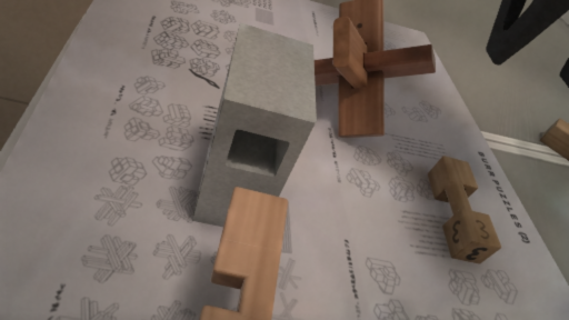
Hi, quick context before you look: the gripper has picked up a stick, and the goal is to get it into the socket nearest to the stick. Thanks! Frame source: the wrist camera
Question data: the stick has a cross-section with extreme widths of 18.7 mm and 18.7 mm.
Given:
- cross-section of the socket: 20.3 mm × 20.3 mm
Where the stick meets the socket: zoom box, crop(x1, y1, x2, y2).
crop(120, 20, 420, 320)
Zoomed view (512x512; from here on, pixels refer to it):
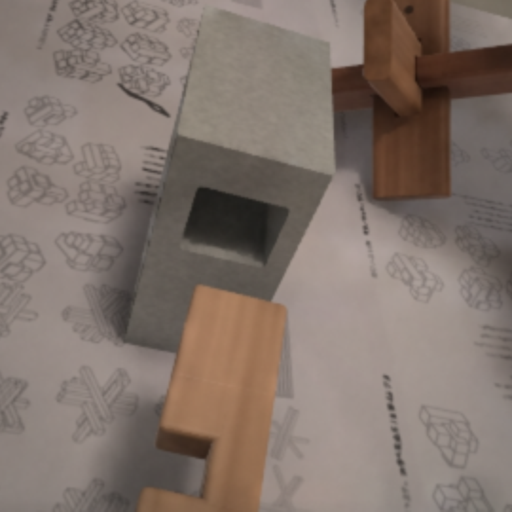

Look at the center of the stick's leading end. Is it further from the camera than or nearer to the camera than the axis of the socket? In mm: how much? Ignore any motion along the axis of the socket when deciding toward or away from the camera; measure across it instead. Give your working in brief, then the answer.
Leading end at (233, 319), socket at (232, 229)
Gap along the axis ≈ 20.9 mm
Pushed straight in, it lands at (241, 244)
Its miss has a component of 14.6 px further from the camera
Scale that way ≈ 3.1 px/mm
Offset = 14.6 / 3.1 = 4.7 mm
Answer: Further, 4.7 mm

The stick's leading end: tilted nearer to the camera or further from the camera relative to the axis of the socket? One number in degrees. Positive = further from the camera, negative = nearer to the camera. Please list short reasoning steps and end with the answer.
Leading end at (233, 319)
30 mm back along its center line: (205, 457)
If it were straight, that would be at (220, 457)
The difference has a component of 1.8 px further from the camera
At about 2.64 px/mm, that's 1.8 / 2.64 = 0.7 mm
Its rear end leans asin(0.7 / 30) = 1° that way, so its leading end points nearer to the camera
Answer: -1

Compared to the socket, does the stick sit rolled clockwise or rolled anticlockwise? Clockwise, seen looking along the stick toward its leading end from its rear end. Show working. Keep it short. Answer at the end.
Across its leading end, its midline runs from (189, 308) to (278, 329)
Matched to the socket, that would run from (189, 306) to (277, 331)
So it's rolled about 4° anticlockwise
Answer: Anticlockwise
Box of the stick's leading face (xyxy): [183, 280, 289, 353]
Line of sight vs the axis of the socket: 46°
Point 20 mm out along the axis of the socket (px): (225, 300)
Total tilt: 5°
